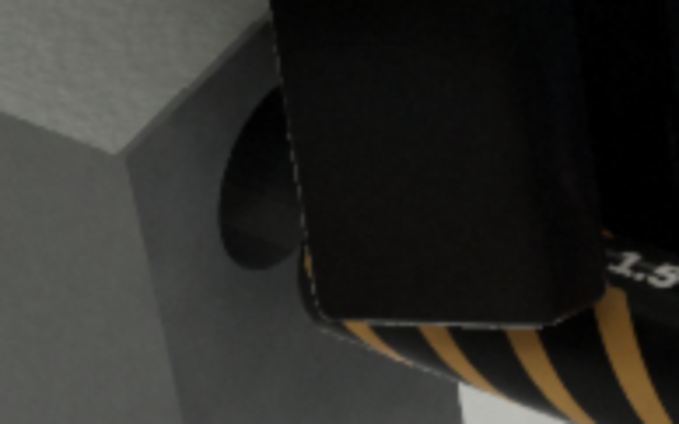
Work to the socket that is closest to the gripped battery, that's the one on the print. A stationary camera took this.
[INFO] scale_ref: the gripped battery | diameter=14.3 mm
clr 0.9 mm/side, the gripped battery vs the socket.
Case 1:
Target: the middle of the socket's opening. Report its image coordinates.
(282, 172)
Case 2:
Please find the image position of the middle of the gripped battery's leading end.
(348, 241)
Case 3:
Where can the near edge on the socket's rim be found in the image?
(230, 152)
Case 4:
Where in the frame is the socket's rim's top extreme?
(319, 76)
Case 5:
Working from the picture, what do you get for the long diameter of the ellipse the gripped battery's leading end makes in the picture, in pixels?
185 px
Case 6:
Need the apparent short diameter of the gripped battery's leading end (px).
94 px
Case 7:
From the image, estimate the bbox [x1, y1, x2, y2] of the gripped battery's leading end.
[292, 152, 402, 329]
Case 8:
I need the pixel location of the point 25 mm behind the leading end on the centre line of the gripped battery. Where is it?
(633, 343)
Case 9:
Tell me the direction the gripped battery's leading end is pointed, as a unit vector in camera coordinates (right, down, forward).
[-0.70, -0.28, 0.66]
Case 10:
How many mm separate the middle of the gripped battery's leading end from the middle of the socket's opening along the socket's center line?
7.7 mm
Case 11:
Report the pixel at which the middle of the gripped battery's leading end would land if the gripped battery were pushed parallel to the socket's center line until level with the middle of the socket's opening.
(267, 210)
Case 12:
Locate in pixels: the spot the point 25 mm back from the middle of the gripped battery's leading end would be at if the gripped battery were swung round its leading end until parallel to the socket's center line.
(630, 349)
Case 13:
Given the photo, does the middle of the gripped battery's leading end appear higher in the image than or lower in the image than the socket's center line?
Lower
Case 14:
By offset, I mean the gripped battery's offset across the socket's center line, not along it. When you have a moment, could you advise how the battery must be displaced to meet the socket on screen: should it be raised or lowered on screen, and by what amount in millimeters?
Raised, 3.2 mm
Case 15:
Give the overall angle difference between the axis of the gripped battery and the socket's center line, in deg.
1.1°
